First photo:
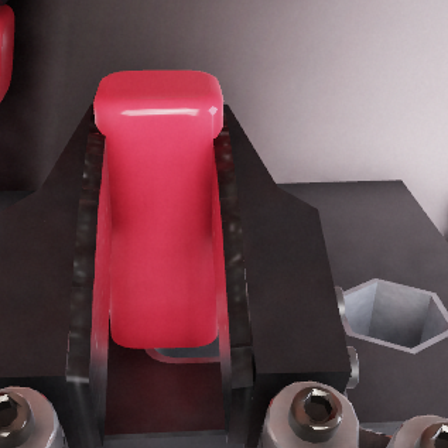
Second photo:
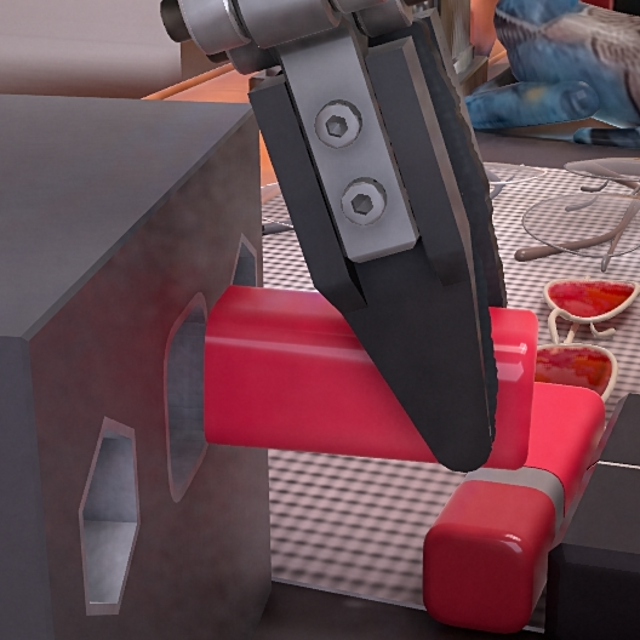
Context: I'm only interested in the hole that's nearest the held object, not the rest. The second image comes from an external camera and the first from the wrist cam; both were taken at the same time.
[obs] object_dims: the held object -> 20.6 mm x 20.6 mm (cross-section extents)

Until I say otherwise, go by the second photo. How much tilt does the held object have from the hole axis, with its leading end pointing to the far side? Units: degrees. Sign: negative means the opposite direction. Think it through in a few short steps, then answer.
If it were straight, the held object would be seen about 78° from end-on
It's seen about 78° from end-on
Its back end leans 78 - 78 = 0°
=> 0

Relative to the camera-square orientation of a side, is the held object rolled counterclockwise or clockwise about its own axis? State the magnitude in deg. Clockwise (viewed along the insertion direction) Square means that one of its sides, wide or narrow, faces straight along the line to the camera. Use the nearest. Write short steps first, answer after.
Across its leading end, its midline runs from [219, 427] to [221, 295]
Square to the camera, that would run from [214, 433] to [226, 292]
So it's rolled about 20° counterclockwise
=> 20 degrees counterclockwise

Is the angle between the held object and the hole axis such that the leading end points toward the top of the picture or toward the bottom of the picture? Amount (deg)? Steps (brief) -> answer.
Leading end at [220, 362]
30 mm back along its center line: [423, 380]
If it were straight, that would be at [424, 372]
The difference has a component of 8.3 px toward the bottom of the picture
At about 6.86 px/mm, that's 8.3 / 6.86 = 1.2 mm
Its back end leans asin(1.2 / 30) = 2° that way, so its leading end points toward the top of the picture
=> 2 degrees up

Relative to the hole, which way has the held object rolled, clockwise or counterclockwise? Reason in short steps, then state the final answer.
Across its leading end, its midline runs from [219, 427] to [221, 295]
Matched to the hole, that would run from [220, 427] to [220, 296]
So it's rolled about 2° clockwise
=> clockwise

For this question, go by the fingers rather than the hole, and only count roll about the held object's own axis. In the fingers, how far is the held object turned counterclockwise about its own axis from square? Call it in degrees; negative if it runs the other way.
-1

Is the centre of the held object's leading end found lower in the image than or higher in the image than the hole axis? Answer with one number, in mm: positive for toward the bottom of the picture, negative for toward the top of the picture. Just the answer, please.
-4.9

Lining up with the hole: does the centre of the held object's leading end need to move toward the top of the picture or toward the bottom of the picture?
down

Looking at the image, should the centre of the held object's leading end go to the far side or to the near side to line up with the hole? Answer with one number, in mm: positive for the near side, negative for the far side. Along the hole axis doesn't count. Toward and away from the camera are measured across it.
7.2

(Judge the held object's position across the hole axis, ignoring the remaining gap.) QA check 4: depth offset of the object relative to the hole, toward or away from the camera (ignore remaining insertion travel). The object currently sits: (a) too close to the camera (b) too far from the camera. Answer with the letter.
b
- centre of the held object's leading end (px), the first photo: [164, 316]
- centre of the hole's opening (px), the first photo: [207, 320]
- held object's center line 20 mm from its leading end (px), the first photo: [162, 226]
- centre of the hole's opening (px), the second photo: [189, 395]
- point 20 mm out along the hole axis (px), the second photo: [329, 401]
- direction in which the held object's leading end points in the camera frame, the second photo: [-1.00, -0.09, 0.04]
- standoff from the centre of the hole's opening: 2.7 mm
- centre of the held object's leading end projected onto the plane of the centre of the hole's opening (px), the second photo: [202, 362]
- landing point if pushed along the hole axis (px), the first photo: [165, 327]
